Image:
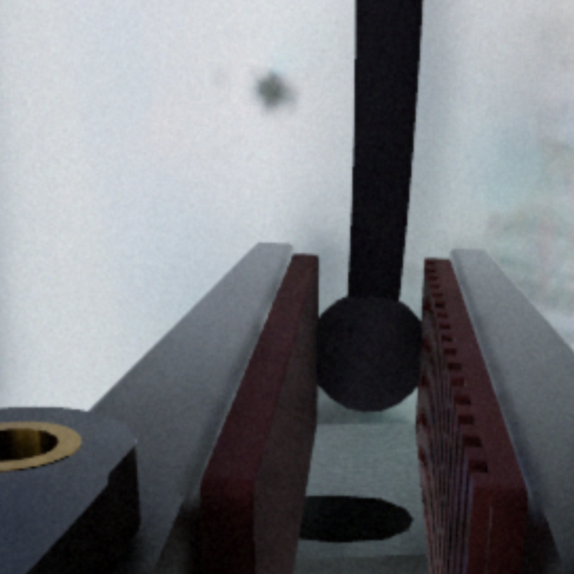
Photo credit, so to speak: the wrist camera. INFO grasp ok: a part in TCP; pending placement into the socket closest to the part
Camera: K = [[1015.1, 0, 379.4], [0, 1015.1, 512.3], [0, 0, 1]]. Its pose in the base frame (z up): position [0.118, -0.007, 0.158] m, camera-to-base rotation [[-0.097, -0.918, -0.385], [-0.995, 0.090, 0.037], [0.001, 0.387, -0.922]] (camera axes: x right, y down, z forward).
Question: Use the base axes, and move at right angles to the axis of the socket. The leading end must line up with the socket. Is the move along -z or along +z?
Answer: +z

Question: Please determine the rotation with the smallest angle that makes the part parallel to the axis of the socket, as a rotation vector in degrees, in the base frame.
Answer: [0, -2, 0]

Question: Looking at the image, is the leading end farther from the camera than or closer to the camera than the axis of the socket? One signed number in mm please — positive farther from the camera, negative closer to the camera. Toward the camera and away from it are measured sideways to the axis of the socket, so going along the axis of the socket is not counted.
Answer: +2.0

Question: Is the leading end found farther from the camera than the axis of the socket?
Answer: yes

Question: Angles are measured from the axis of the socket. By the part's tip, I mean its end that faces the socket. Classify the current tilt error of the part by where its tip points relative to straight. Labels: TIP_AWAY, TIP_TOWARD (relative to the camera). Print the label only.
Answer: TIP_TOWARD

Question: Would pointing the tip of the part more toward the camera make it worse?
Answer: Yes

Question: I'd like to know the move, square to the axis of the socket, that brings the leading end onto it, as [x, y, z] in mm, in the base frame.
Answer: [0.4, 3.5, 2.1]
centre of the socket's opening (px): (336, 517)
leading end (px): (367, 412)
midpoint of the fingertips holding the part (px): (369, 349)
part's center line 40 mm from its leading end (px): (376, 54)
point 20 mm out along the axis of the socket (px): (338, 361)
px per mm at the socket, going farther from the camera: 3.1
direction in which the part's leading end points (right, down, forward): [-0.03, 0.93, 0.35]
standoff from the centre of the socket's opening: 13.3 mm
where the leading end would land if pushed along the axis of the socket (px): (365, 512)
